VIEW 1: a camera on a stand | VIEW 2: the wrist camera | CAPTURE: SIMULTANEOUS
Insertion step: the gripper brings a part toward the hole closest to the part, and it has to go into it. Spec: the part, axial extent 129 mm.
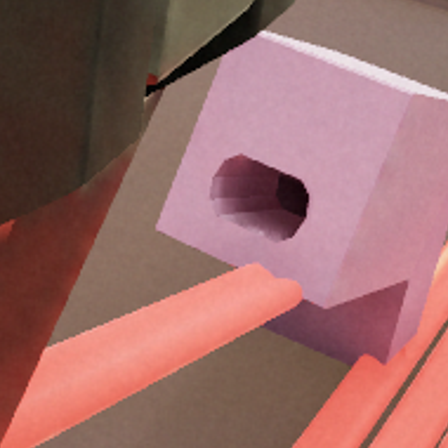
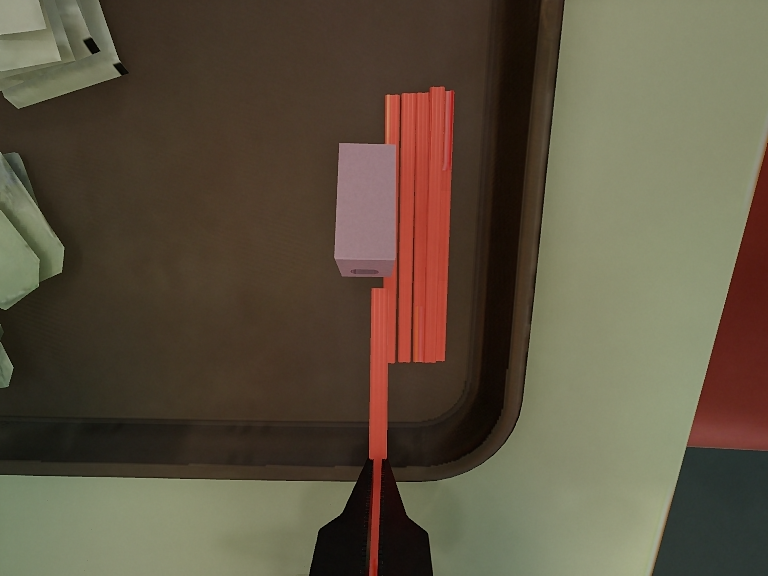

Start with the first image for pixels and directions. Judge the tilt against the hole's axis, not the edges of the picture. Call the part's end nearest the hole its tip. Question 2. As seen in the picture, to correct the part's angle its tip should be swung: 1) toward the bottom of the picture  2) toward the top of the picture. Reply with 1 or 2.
1

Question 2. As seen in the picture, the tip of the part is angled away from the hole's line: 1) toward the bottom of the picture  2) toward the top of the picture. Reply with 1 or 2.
2

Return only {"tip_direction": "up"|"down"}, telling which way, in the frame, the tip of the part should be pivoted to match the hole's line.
{"tip_direction": "down"}

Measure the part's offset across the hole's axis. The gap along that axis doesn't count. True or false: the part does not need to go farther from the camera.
False

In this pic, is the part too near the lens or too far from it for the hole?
Too near

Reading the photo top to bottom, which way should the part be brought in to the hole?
Toward the top

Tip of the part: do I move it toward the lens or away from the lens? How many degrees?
Away from the lens, 2.5°

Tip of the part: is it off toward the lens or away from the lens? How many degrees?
Toward the lens, 2.5°
